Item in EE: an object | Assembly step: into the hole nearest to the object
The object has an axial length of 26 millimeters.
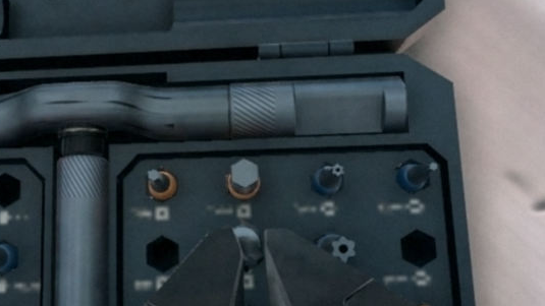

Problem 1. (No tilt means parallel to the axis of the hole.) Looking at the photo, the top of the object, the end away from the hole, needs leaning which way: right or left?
left
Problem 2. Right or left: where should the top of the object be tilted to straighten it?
left
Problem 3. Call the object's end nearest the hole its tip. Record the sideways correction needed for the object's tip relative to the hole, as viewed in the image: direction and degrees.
Right, 3.5°
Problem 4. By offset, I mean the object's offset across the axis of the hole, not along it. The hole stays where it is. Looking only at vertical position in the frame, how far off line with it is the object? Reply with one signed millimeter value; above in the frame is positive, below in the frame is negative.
+2.7 mm
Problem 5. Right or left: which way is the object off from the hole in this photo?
It's off to the left.
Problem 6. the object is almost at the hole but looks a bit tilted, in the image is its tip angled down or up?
its tip is angled up.
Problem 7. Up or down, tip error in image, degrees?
Up 12.0°
